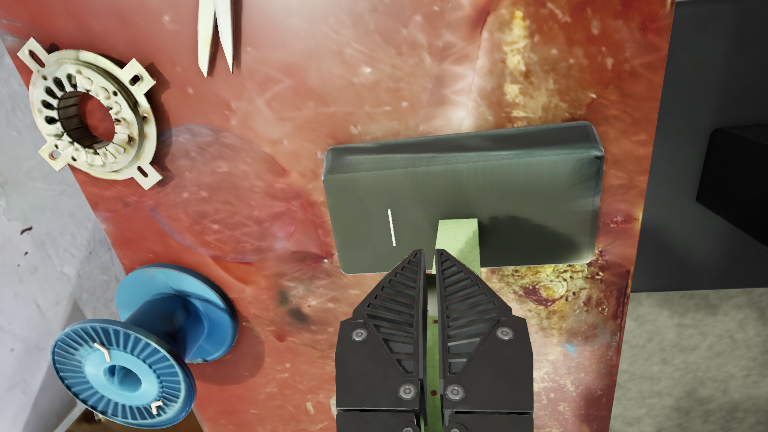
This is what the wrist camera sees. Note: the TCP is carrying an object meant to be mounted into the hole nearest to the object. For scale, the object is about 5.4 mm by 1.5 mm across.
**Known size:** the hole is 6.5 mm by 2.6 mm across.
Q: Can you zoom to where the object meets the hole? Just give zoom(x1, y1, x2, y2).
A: zoom(380, 250, 480, 350)
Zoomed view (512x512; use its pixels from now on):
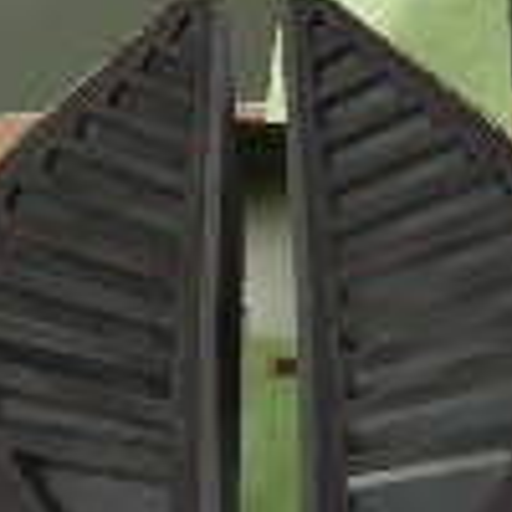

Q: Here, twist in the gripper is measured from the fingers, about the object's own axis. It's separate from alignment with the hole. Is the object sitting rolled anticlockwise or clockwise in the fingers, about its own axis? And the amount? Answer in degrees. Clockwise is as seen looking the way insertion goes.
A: Unclear from this view: somewhere between 22° clockwise and 12° anticlockwise. A closer look or another angle would help.

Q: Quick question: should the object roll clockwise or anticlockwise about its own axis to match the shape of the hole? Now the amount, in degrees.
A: Hard to tell from this view: probably between 11° clockwise and 23° anticlockwise. A closer look or another angle would help.

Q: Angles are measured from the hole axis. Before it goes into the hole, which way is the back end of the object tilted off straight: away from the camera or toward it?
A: The back end is tilted 22° toward the camera.

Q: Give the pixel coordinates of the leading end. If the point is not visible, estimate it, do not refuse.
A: (277, 330)

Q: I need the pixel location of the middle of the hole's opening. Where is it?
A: (307, 367)

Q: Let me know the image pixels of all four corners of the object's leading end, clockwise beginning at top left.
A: (251, 321), (305, 325), (304, 339), (249, 335)

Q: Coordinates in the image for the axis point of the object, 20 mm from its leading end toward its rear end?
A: (268, 222)

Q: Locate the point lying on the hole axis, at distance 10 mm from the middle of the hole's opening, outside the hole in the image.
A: (299, 285)

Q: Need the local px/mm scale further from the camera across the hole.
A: 6.7

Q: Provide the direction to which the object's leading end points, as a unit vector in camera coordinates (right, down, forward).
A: [0.13, 0.68, 0.73]

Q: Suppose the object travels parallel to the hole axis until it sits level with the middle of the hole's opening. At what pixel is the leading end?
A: (281, 363)
